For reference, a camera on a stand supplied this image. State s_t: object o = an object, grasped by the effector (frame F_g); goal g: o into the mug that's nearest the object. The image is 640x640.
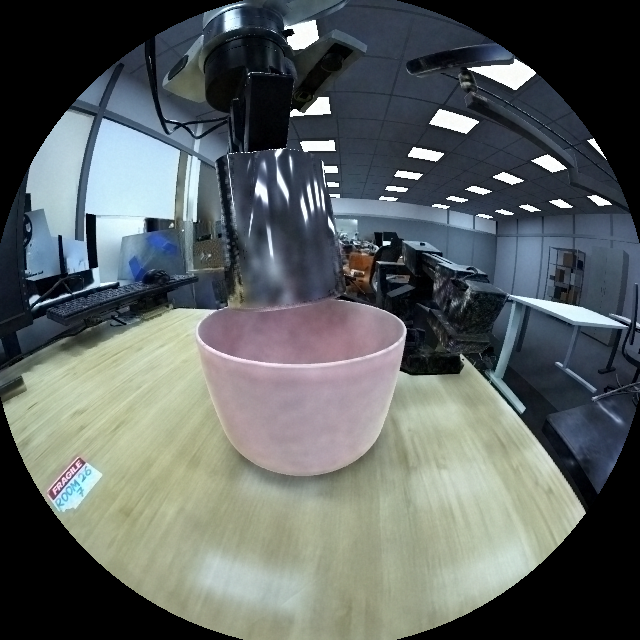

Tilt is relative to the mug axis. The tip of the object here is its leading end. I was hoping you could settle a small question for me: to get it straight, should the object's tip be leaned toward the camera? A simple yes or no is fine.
No
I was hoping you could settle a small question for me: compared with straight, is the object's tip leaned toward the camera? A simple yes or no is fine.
Yes
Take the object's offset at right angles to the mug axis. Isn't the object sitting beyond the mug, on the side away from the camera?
Yes
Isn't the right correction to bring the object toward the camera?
Yes
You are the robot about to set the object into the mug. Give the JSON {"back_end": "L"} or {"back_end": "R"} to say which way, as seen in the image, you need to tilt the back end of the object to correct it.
{"back_end": "R"}
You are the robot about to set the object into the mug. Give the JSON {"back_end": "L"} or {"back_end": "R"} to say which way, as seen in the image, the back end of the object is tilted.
{"back_end": "L"}
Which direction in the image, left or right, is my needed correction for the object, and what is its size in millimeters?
Right, 8.3 mm
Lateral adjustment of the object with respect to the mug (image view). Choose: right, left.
Right
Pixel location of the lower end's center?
(287, 298)
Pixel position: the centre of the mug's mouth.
(300, 318)
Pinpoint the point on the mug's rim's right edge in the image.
(394, 317)
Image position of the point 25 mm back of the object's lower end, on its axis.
(282, 260)
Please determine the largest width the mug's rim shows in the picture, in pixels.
205
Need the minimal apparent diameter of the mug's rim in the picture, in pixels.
68
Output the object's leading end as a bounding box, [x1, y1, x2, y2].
[229, 289, 346, 313]
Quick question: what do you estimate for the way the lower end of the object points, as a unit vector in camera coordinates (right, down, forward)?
[0.12, 0.96, 0.25]
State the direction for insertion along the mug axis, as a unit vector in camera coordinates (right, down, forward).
[-0.02, 0.96, 0.29]
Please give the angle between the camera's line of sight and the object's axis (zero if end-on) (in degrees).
82.2
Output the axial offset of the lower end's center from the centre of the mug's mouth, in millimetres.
9.7
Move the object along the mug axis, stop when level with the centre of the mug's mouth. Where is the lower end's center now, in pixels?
(287, 313)
